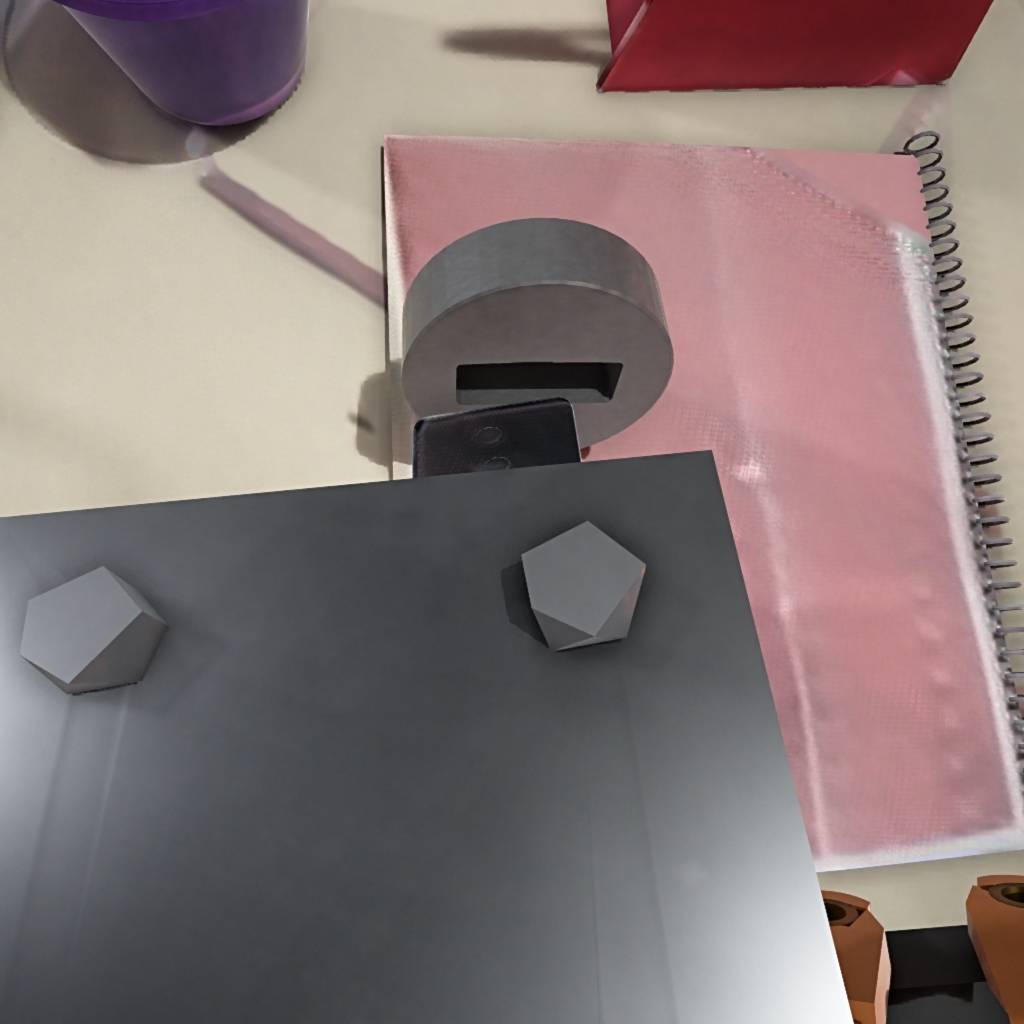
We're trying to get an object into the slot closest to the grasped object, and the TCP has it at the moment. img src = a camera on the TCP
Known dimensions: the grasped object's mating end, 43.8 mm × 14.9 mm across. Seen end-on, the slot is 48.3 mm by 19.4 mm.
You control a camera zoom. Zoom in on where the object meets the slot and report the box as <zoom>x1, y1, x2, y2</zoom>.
<zoom>210, 80, 740, 610</zoom>
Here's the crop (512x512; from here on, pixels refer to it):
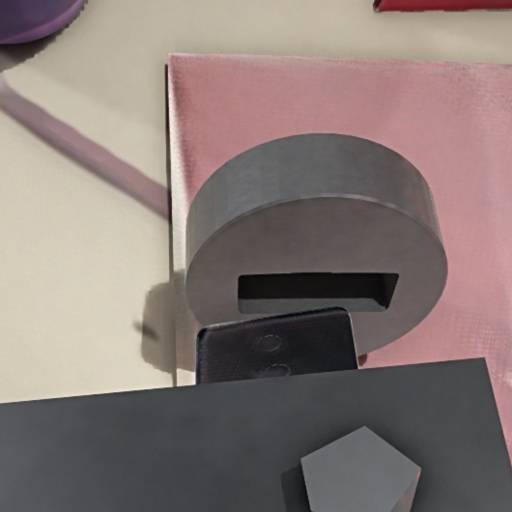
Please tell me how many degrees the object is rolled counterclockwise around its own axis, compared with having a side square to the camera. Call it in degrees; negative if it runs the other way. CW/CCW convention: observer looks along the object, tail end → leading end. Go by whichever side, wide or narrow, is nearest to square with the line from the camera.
+6.4
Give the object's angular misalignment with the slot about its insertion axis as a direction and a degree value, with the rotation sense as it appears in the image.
anticlockwise 11.1 deg
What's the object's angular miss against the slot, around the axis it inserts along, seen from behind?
11.1 degrees counterclockwise
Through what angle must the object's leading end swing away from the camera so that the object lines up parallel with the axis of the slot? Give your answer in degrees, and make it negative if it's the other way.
-6.3
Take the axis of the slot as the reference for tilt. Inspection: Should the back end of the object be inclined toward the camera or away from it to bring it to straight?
The back end should be inclined 6.3° away from the camera.
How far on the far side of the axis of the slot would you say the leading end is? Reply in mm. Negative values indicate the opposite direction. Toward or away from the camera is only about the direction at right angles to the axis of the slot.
-5.8
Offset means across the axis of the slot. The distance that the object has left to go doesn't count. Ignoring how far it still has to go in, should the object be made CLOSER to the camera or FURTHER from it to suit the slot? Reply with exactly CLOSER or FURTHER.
FURTHER
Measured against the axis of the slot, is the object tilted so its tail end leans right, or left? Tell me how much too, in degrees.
Right, 0.7°
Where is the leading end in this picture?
[274, 330]
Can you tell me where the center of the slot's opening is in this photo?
[316, 293]
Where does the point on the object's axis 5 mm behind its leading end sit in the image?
[275, 343]
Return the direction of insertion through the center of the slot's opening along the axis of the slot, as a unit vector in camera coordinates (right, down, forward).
[-0.06, -0.87, 0.49]
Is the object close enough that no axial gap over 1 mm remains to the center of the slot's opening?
No
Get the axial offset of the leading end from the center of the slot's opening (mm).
16.9 mm
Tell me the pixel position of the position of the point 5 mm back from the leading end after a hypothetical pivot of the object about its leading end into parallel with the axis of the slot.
[275, 345]
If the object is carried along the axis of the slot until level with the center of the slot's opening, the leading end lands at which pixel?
[271, 284]
